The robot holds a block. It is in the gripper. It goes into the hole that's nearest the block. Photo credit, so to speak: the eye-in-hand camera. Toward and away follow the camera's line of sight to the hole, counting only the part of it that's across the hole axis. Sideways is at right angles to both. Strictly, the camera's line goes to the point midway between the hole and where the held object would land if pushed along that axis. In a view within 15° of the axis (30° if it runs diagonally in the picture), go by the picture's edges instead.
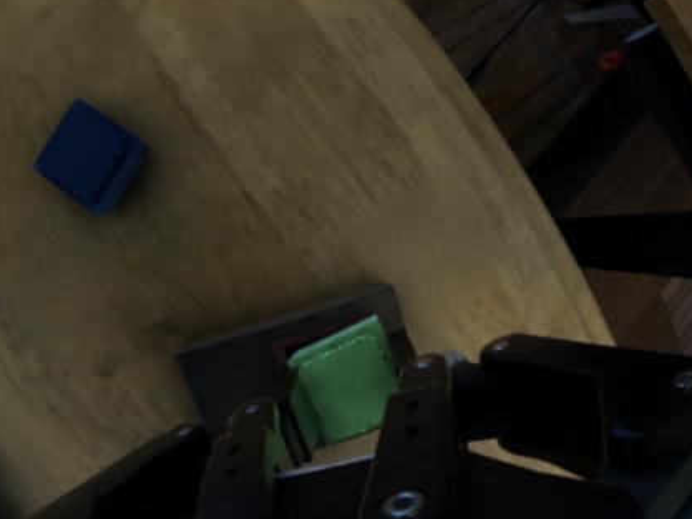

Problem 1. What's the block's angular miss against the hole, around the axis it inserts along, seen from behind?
9 degrees counterclockwise

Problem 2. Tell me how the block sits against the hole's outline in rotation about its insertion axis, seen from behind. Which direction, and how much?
Counterclockwise, 9 degrees

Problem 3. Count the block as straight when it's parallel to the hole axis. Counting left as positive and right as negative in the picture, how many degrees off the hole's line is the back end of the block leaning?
10°

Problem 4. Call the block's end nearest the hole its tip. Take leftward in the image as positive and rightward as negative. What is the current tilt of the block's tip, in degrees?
-10°

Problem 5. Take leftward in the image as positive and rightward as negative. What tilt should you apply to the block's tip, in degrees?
10°

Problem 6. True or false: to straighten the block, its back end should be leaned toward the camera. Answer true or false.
false

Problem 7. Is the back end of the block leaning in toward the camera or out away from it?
toward

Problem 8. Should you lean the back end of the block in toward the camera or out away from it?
away

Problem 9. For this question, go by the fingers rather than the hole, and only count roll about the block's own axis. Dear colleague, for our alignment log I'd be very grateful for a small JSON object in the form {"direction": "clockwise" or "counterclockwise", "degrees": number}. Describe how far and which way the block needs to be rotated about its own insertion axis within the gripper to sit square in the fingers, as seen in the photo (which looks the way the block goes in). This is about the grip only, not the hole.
{"direction": "clockwise", "degrees": 9}

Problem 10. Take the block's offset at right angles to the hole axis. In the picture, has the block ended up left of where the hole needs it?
No

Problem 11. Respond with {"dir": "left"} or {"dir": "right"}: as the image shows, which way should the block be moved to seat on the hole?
{"dir": "left"}
